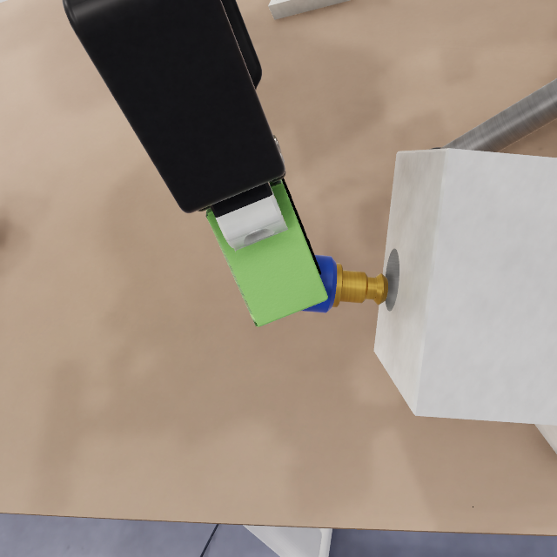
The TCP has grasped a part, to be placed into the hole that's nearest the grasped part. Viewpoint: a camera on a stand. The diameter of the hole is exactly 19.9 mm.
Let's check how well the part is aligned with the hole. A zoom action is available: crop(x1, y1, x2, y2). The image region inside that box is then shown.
crop(300, 200, 450, 350)
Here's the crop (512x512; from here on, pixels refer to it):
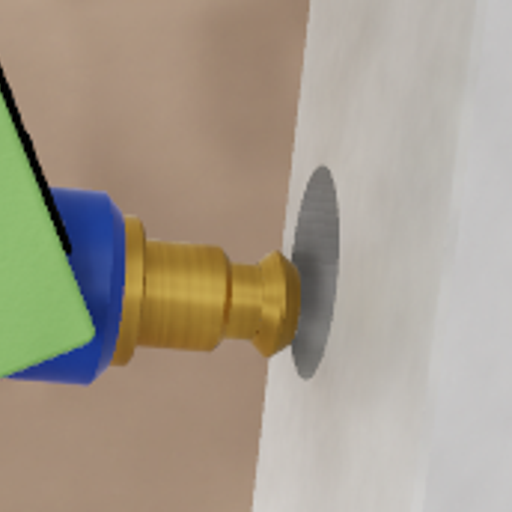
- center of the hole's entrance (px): (313, 272)
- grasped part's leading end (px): (292, 306)
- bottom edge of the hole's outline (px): (304, 380)
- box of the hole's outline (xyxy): [288, 165, 339, 380]
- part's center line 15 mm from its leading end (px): (132, 291)
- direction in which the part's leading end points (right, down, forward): [0.99, 0.09, 0.08]
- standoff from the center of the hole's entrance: 1.5 mm
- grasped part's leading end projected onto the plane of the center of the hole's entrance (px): (307, 307)

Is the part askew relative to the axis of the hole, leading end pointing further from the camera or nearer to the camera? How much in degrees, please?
1.4 degrees further

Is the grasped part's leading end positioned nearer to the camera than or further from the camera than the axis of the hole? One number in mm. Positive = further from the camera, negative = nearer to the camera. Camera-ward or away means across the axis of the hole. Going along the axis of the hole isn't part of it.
+1.1
